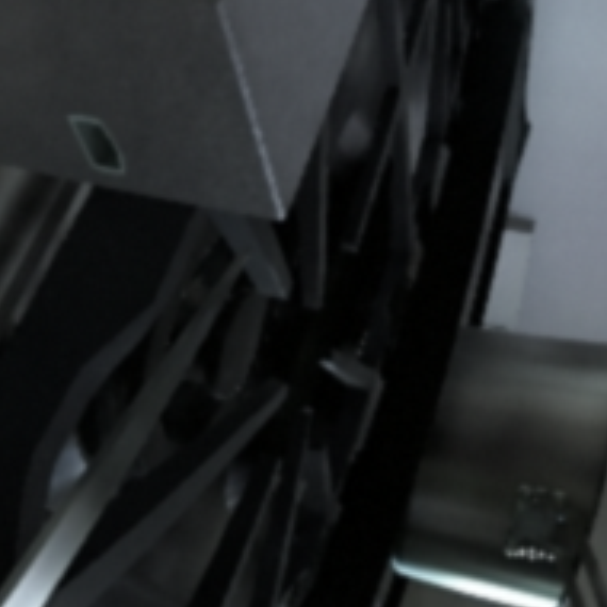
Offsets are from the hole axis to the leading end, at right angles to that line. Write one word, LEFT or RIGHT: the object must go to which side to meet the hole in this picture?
LEFT
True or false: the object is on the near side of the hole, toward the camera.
True
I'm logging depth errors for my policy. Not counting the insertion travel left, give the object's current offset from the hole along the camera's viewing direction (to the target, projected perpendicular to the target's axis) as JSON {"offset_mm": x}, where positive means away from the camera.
{"offset_mm": -17.1}
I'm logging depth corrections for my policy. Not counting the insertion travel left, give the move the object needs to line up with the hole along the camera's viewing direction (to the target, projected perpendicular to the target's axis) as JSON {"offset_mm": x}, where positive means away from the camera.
{"offset_mm": 17.1}
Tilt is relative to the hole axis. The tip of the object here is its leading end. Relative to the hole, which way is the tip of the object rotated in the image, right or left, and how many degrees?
Right, 7 degrees
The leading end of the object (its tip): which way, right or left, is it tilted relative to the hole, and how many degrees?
Right, 7°
